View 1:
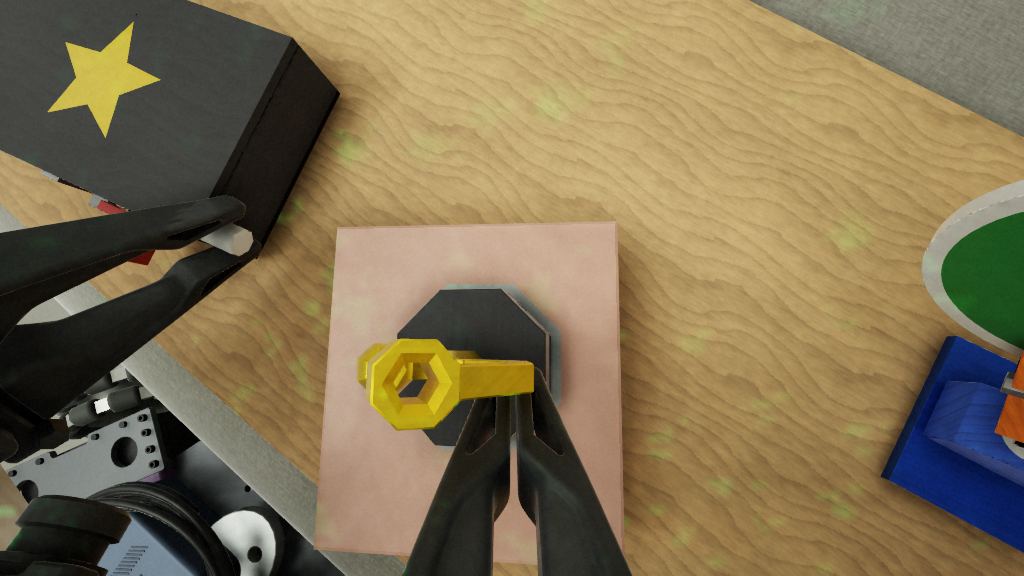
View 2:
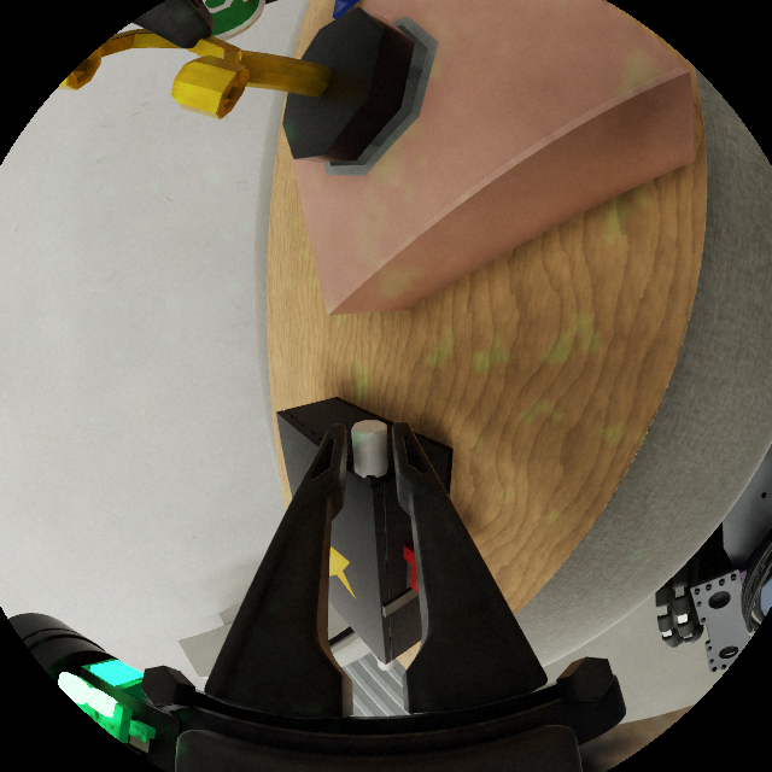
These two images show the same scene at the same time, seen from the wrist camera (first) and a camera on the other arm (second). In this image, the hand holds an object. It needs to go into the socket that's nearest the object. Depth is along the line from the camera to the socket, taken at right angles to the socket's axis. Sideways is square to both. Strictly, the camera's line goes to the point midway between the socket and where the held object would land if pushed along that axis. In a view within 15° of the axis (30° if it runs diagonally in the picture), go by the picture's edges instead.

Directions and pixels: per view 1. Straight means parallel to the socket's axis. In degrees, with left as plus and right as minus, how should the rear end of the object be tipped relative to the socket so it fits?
-4°
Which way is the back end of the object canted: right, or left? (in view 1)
It's canted left.
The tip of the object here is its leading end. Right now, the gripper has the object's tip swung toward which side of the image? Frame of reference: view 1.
Right
